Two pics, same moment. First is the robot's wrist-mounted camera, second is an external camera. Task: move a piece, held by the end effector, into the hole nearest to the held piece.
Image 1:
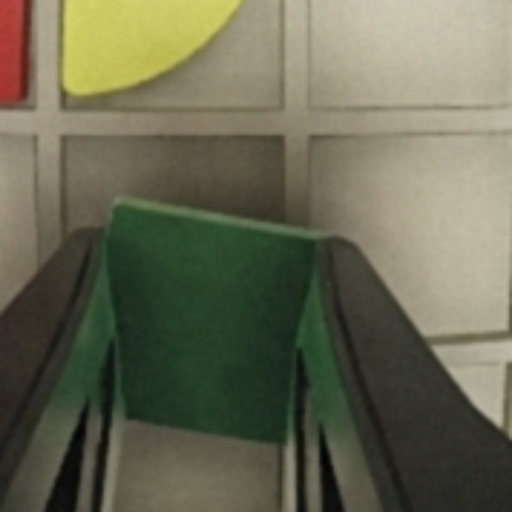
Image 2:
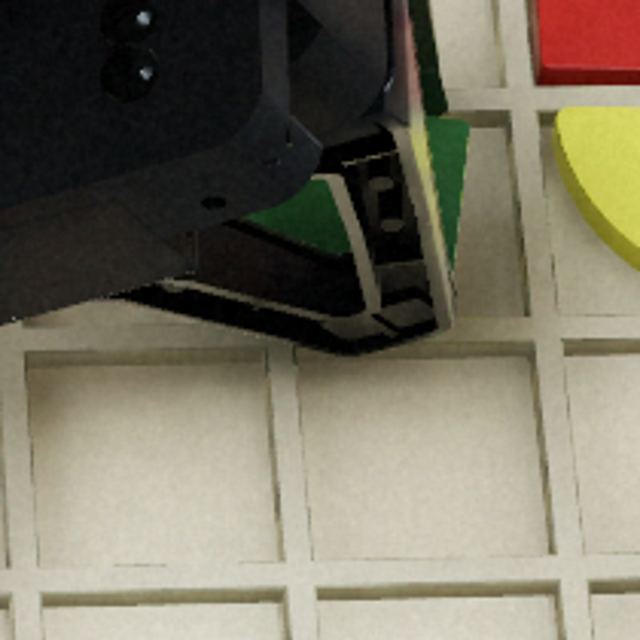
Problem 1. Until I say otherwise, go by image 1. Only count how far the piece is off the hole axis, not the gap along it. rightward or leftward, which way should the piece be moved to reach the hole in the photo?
leftward
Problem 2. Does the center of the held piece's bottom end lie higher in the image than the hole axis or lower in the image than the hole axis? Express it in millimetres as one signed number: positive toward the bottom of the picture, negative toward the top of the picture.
7.4
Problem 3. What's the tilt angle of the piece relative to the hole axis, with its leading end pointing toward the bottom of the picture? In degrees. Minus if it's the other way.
-2
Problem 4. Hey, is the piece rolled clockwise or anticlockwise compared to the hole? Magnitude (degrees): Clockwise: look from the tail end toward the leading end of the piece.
11° clockwise
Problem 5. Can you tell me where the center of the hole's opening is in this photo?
[172, 246]
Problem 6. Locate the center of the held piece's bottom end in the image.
[207, 318]
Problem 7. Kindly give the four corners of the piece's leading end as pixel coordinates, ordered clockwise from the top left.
[117, 193], [336, 233], [292, 430], [83, 394]
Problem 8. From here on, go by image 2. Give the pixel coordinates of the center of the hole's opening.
[401, 215]
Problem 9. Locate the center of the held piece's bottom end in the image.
[343, 225]
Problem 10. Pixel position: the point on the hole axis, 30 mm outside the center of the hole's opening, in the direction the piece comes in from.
[430, 74]
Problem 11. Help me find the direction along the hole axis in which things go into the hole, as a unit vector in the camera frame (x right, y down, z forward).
[-0.07, 0.49, 0.87]
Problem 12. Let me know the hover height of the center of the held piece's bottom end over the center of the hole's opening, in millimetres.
5.3
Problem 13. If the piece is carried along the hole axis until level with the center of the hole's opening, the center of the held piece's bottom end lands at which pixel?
[338, 249]
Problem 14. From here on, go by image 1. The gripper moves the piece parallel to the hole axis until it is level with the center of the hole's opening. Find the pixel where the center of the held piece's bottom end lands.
[208, 305]
